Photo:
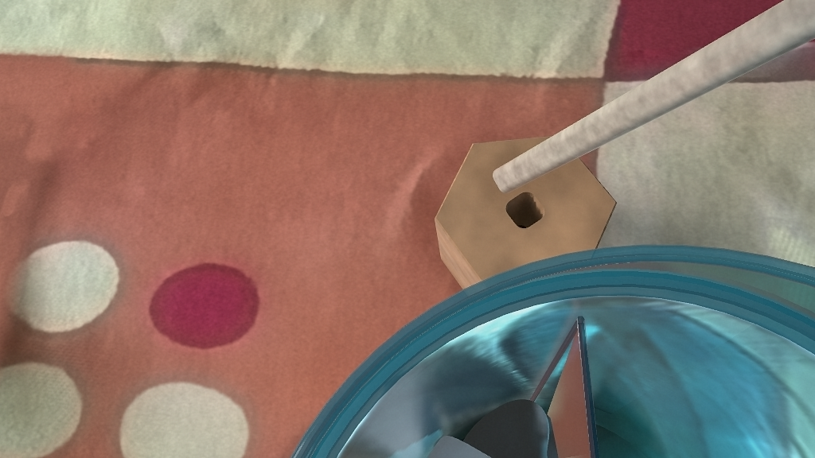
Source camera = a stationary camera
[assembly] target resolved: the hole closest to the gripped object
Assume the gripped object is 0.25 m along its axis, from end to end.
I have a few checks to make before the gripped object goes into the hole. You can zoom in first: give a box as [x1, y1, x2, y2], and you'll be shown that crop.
[420, 130, 570, 280]
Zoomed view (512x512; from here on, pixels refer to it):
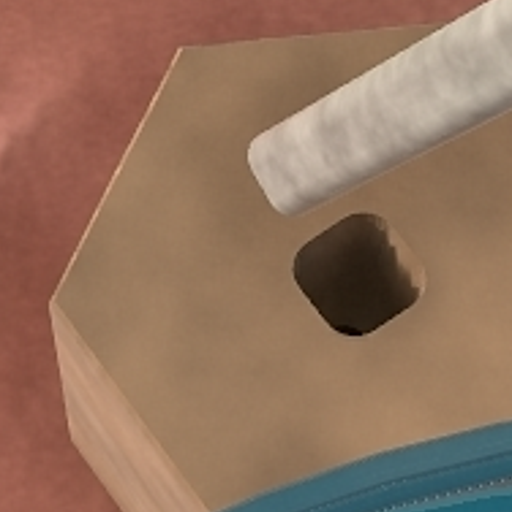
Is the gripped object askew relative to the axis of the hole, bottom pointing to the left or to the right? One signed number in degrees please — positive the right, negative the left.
-25
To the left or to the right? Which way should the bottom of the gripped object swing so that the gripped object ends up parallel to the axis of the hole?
Right
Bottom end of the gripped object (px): (290, 169)
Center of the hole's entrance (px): (359, 273)
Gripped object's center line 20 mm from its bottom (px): (427, 95)
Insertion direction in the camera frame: [0.09, 0.31, 0.95]
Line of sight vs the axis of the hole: 20°
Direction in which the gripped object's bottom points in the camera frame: [-0.34, 0.19, 0.92]
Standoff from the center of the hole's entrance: 21.4 mm
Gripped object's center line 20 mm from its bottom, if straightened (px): (302, 58)
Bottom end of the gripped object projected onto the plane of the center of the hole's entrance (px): (280, 265)
